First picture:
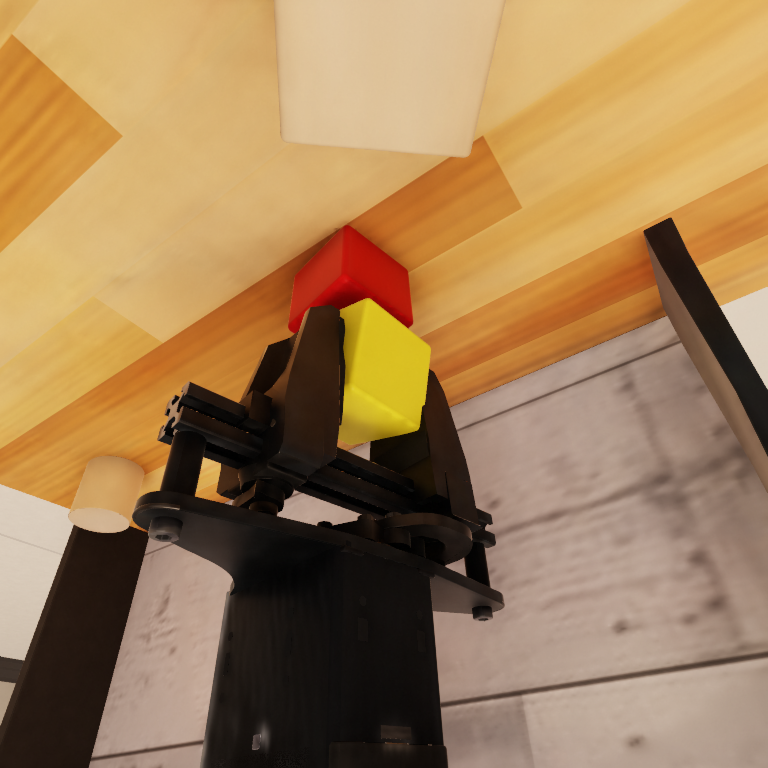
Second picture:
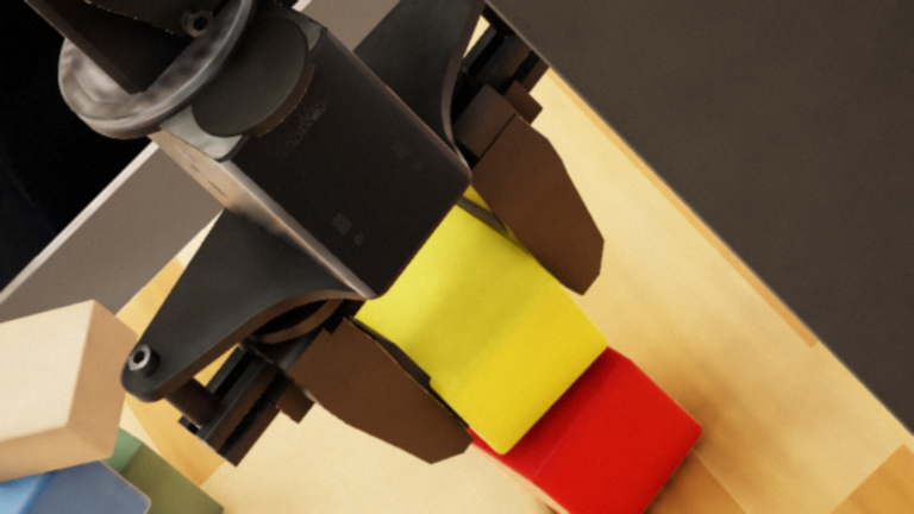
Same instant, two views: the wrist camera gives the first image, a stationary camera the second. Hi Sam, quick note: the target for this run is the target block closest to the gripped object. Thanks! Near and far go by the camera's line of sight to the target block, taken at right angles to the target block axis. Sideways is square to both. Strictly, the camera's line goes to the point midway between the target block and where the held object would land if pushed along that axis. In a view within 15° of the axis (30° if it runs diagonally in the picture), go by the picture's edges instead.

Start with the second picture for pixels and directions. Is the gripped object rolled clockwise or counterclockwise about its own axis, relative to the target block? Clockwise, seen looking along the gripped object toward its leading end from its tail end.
clockwise
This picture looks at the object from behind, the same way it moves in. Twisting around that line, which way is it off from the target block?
Clockwise.
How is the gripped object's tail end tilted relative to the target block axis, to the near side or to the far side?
near side
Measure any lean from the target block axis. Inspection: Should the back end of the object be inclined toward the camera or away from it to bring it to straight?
The back end should be inclined 15.4° away from the camera.
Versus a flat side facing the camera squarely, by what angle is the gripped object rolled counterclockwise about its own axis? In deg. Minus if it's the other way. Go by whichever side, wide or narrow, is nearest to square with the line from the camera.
4.9
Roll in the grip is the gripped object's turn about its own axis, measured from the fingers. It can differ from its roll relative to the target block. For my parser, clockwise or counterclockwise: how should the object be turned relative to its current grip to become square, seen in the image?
counterclockwise
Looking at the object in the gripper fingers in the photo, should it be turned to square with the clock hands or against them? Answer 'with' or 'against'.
against
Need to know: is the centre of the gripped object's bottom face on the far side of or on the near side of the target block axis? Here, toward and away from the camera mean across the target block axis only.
far side
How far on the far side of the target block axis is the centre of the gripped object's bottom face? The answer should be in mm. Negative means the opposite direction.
5
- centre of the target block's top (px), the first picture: (350,328)
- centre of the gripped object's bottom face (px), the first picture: (366,335)
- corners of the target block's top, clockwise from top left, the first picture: (285,331), (344,276), (415,325), (355,371)
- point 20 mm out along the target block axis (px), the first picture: (350,375)
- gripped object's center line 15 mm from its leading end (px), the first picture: (358,377)
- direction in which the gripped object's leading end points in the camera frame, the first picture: [0.13, -0.88, 0.46]
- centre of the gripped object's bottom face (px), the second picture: (509,358)
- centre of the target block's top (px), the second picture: (536,391)
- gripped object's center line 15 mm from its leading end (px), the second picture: (481,326)
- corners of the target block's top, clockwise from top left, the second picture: (539,303), (629,357), (534,482), (446,424)
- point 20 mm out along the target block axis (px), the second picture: (478,339)
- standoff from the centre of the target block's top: 6 mm
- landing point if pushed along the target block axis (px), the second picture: (527,373)
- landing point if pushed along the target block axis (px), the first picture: (366,322)
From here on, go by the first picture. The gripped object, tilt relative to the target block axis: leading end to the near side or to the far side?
near side
